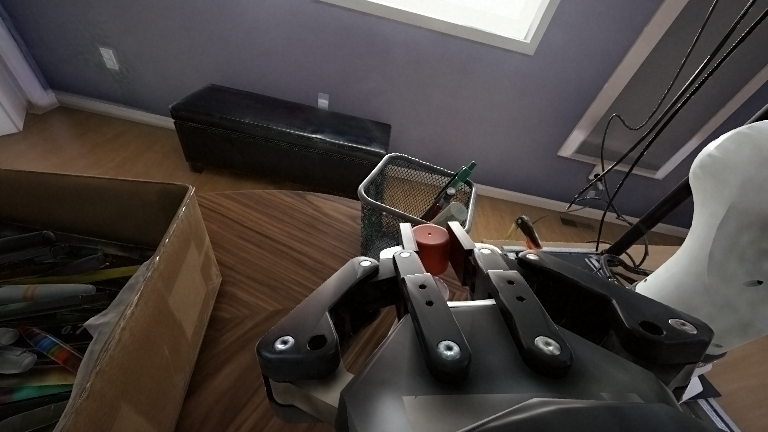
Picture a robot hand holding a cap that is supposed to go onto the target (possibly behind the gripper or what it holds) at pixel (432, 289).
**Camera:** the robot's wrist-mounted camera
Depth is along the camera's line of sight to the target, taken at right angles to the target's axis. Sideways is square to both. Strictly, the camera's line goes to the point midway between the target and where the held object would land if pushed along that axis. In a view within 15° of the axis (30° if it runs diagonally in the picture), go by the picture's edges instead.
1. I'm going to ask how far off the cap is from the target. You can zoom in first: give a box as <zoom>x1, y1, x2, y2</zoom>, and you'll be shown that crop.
<zoom>370, 220, 480, 330</zoom>
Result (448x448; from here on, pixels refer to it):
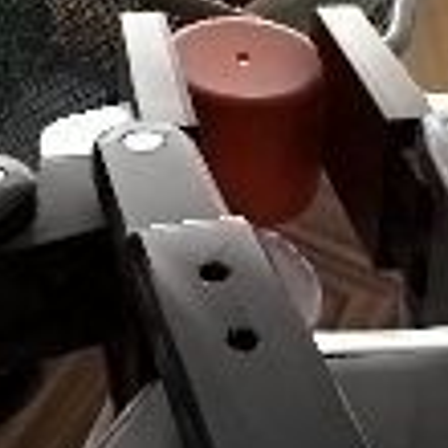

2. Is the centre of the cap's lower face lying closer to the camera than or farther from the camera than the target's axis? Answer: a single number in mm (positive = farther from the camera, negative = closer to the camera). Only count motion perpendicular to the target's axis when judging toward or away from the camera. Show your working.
Leading end at (234, 175), target at (254, 281)
Gap along the axis ≈ 18.7 mm
Pushed straight on, it lands at (199, 245)
Its miss has a component of 3.4 px farther from the camera
Scale that way ≈ 4.65 px/mm
Offset = 3.4 / 4.65 = 0.7 mm
Final answer: 0.7

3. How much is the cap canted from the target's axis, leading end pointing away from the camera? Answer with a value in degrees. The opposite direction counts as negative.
-5

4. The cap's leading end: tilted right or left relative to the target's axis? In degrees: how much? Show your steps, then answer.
Leading end at (234, 175)
20 mm back along its center line: (242, 66)
If it were straight, that would be at (277, 88)
The difference has a component of 41.9 px left
At about 6.97 px/mm, that's 41.9 / 6.97 = 6.0 mm
Its rear end leans asin(6.0 / 20) = 17° that way, so its leading end points right
Final answer: 17° right

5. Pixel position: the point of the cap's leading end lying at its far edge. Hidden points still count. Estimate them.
(262, 131)

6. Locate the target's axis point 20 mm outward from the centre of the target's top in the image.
(296, 207)

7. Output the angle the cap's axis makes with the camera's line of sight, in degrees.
52

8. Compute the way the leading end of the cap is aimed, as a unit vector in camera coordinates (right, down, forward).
[0.01, 0.88, 0.47]

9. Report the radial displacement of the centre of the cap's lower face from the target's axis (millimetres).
10.5

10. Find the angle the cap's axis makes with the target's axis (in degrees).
18
